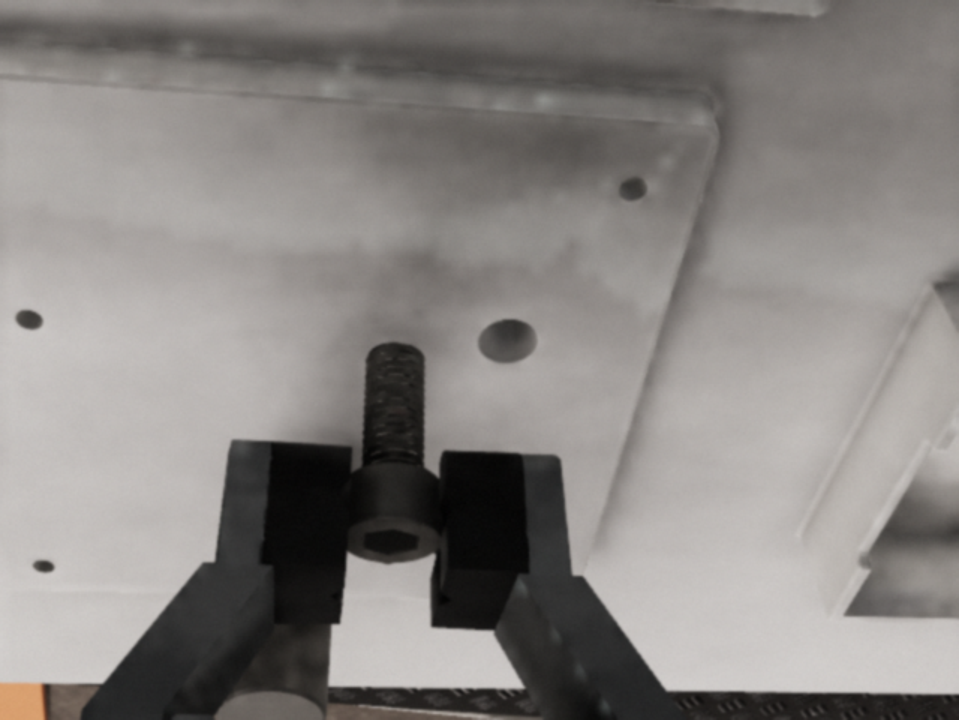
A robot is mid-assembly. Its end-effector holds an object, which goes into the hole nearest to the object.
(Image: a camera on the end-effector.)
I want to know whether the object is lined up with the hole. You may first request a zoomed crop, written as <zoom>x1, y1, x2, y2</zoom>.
<zoom>110, 150, 580, 620</zoom>
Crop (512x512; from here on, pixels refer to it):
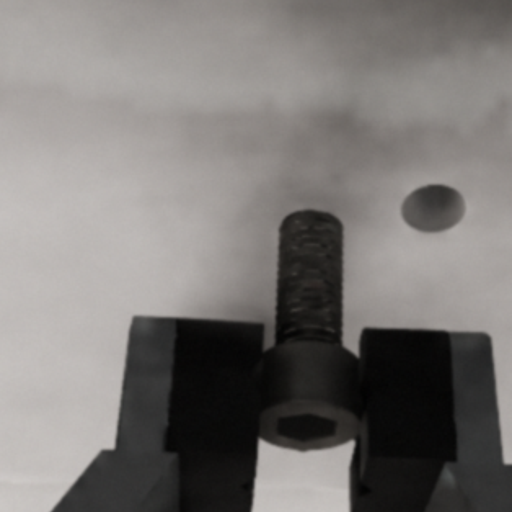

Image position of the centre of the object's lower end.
(311, 226)

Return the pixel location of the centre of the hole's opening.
(434, 209)

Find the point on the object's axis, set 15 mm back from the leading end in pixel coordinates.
(309, 327)

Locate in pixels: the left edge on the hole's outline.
(401, 211)

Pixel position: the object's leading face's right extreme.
(343, 225)

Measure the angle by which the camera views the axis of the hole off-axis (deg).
44°

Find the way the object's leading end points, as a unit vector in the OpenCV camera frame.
[-0.03, -0.81, 0.58]

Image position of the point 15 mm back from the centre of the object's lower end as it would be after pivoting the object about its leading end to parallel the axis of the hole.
(310, 314)

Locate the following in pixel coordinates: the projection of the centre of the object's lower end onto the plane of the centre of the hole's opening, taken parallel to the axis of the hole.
(311, 174)

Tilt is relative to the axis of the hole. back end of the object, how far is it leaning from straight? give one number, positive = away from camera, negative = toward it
+10°

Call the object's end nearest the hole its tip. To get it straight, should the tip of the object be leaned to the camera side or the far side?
Lean it 10° to the far side.

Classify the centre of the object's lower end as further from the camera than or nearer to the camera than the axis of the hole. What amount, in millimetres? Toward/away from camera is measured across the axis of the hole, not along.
Nearer, 7.5 mm

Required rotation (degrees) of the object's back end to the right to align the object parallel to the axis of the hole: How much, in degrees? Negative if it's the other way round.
+1
